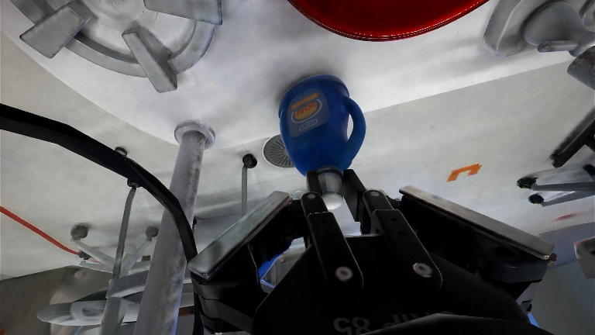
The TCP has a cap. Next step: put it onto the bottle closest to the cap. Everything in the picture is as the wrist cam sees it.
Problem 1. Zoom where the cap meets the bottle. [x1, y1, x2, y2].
[270, 130, 370, 230]
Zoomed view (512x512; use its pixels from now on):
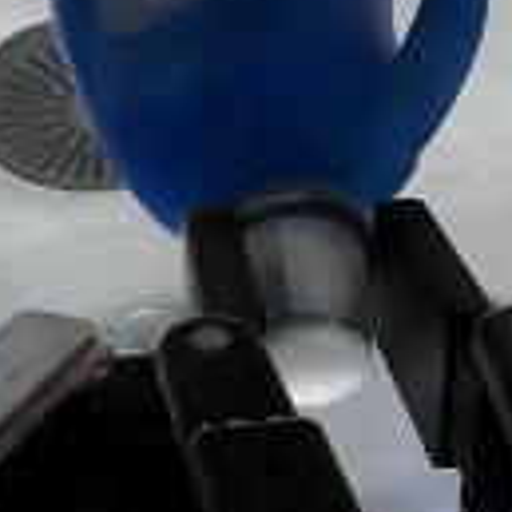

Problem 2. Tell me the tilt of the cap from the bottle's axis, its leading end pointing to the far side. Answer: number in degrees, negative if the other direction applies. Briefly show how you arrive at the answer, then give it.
If it were straight, the cap would be seen about 57° from end-on
It's seen about 45° from end-on
Its tail end leans 57 - 45 = 12° to the near side, so its leading end points to the far side
=> +12
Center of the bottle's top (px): [285, 219]
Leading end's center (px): [290, 243]
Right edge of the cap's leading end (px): [376, 229]
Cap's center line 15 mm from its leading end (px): [299, 317]
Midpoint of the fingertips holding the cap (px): [299, 262]
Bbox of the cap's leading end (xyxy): [205, 179, 377, 301]
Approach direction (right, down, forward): [-0.11, -0.79, 0.60]
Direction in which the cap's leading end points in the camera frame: [0.01, -0.67, 0.75]
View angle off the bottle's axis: 56°
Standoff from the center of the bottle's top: 4.9 mm
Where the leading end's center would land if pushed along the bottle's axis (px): [284, 217]
